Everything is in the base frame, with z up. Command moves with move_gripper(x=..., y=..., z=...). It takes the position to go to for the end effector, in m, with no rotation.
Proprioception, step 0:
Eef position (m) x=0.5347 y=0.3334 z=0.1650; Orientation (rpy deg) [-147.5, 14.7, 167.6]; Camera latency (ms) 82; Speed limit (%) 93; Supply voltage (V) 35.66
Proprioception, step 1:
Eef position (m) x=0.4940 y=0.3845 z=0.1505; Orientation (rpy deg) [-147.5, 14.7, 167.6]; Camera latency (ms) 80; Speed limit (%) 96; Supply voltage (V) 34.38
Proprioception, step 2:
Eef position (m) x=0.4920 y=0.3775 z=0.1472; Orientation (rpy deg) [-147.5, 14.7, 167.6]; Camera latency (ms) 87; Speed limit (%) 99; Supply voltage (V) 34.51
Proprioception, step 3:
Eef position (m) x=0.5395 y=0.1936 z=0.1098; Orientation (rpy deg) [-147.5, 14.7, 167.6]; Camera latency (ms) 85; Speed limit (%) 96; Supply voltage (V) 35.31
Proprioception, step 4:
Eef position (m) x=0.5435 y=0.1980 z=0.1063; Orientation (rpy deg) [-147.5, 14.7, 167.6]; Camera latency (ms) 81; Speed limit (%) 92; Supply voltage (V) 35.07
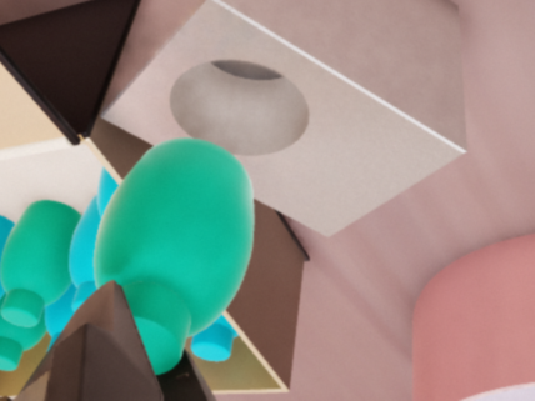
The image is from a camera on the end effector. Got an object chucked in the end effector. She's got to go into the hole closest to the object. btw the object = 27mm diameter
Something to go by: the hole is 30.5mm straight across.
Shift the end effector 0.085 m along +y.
move_gripper(x=0.5435, y=0.2830, z=0.1063)
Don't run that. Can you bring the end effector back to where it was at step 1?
move_gripper(x=0.4940, y=0.3845, z=0.1505)
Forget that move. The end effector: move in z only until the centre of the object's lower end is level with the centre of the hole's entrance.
move_gripper(x=0.5435, y=0.1980, z=0.0829)
